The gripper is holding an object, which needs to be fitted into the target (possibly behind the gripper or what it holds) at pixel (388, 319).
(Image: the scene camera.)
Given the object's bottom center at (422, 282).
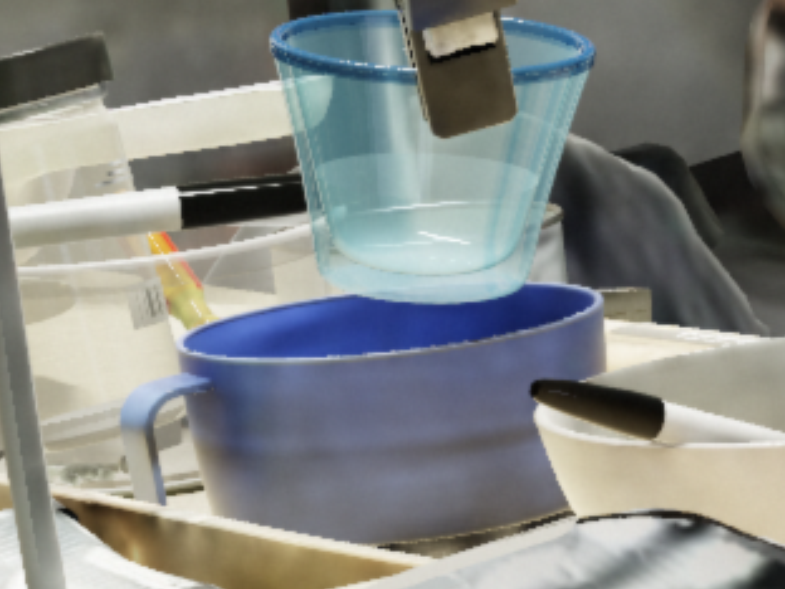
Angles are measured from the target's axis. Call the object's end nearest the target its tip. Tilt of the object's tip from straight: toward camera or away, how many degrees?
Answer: Away, 5°
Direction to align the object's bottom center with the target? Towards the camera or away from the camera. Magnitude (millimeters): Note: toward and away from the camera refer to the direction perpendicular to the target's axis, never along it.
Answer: Unclear from this view: somewhere between 16.0 mm towards and 2.0 mm away. A closer look or another angle would help.
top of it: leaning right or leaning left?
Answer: right
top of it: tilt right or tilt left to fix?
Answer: left
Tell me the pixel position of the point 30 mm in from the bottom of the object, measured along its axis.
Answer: (427, 164)
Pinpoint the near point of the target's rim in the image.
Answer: (391, 351)
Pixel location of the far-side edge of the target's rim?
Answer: (386, 289)
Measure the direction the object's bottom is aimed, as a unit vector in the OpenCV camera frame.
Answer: [-0.03, 0.97, 0.25]
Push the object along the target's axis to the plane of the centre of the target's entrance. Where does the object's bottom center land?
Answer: (425, 309)
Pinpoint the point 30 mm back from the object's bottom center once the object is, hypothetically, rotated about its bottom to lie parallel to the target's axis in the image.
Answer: (409, 163)
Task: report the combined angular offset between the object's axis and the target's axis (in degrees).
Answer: 9°
